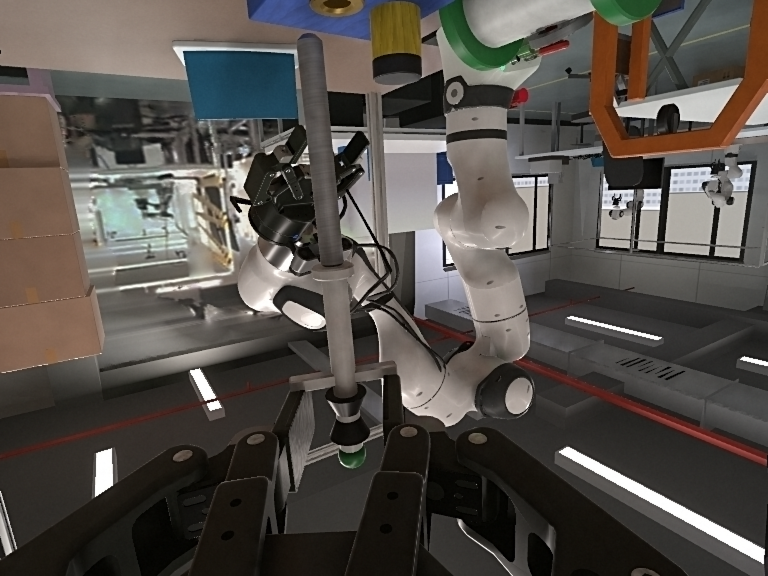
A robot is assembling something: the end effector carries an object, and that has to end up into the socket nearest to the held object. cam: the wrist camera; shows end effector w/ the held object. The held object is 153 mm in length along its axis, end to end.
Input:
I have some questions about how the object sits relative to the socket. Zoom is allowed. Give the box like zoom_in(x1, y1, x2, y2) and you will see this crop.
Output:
zoom_in(240, 0, 380, 140)
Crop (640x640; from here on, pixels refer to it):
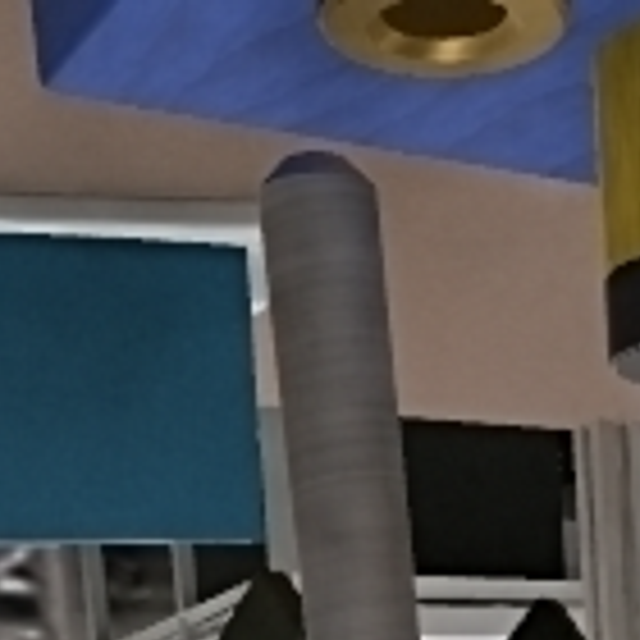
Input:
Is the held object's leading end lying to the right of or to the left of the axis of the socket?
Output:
left
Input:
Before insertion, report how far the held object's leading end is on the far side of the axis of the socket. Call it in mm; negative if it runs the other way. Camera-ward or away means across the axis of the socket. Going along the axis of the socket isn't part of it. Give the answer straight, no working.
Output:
-2.5
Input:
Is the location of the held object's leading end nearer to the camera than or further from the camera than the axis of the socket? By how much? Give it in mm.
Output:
nearer, 2.5 mm
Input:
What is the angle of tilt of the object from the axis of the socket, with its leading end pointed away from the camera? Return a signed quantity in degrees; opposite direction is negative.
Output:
-2
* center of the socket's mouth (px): (445, 29)
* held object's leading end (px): (313, 161)
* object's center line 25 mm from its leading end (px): (355, 557)
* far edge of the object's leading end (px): (317, 179)
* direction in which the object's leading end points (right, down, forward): [-0.07, -0.97, -0.25]
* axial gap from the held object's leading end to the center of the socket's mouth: 8.8 mm
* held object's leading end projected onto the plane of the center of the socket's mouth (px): (301, 15)
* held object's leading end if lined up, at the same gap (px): (454, 172)
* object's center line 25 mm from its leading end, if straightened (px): (346, 556)
